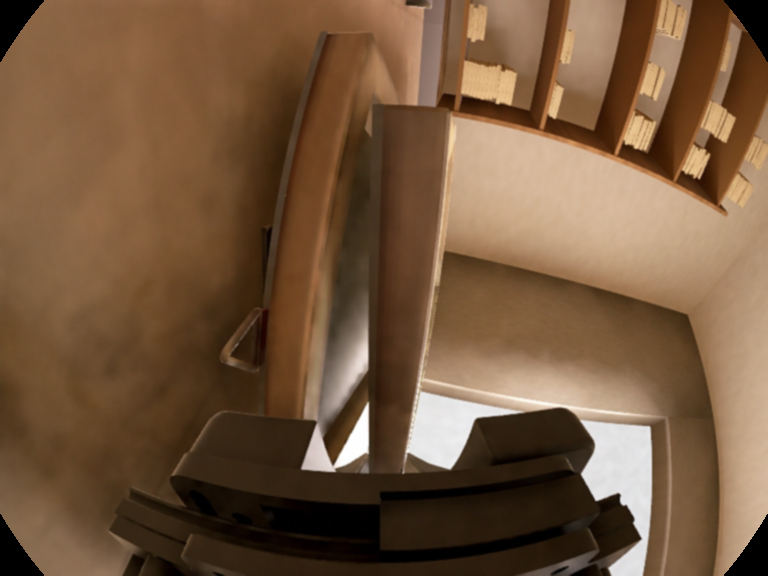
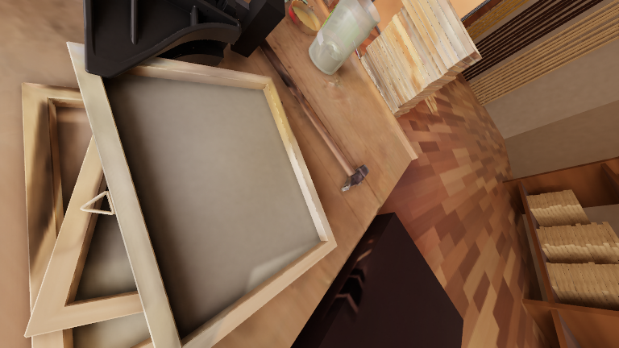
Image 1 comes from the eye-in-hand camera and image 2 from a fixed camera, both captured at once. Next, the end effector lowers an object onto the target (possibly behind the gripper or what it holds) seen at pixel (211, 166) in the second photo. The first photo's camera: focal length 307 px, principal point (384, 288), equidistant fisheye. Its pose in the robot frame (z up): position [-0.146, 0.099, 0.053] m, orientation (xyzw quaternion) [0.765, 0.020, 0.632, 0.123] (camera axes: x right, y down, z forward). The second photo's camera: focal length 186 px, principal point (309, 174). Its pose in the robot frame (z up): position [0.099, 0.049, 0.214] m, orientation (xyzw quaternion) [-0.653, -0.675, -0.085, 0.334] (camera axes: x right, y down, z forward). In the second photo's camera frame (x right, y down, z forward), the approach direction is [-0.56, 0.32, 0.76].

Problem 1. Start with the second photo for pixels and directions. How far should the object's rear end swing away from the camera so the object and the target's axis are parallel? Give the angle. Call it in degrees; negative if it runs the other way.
-1.3
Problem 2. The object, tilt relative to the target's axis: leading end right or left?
left
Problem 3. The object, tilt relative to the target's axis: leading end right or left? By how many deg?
3.9° left
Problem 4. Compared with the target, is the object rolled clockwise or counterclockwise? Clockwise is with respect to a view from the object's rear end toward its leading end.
counterclockwise
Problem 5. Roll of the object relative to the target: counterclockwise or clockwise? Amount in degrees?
21.3° counterclockwise
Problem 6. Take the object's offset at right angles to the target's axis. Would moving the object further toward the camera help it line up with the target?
No
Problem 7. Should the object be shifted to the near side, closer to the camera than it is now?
No
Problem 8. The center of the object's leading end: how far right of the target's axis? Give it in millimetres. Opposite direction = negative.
+16.2
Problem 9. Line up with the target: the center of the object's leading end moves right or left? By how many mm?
16.2 mm left
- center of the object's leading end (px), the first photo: (417, 272)
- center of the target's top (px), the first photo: (392, 291)
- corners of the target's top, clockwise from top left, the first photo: (371, 26), (430, 187), (396, 353), (296, 545)
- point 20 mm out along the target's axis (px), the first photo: (426, 298)
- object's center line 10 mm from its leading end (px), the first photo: (433, 274)
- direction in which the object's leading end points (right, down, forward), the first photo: [-0.97, -0.14, 0.18]
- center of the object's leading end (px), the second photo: (226, 177)
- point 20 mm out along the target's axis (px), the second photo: (215, 158)
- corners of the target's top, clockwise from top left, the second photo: (123, 41), (283, 101), (292, 279), (20, 340)
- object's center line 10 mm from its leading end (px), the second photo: (230, 174)
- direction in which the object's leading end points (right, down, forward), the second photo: [-0.62, 0.31, 0.72]
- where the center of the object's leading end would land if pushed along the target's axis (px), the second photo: (224, 180)
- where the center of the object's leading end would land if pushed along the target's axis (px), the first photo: (400, 268)
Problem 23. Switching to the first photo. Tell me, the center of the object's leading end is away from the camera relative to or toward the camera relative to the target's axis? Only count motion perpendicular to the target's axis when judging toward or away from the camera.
away
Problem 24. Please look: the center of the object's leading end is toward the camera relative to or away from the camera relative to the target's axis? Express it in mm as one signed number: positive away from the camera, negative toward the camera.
+11.4
